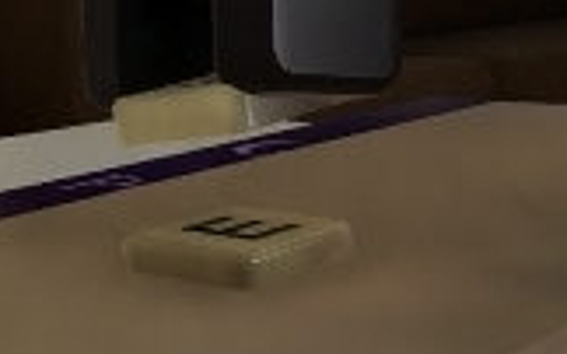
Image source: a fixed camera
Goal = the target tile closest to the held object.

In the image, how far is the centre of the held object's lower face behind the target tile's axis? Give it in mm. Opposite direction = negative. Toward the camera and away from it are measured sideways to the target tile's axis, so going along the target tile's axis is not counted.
0.4
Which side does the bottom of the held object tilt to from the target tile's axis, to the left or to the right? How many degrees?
Right, 8°
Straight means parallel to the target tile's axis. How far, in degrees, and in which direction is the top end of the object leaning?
8° to the left
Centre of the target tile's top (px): x=236, y=227
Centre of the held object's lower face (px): x=234, y=123
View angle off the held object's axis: 85°
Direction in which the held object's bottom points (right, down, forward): [0.20, 0.92, 0.33]
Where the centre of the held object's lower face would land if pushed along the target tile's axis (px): x=238, y=227
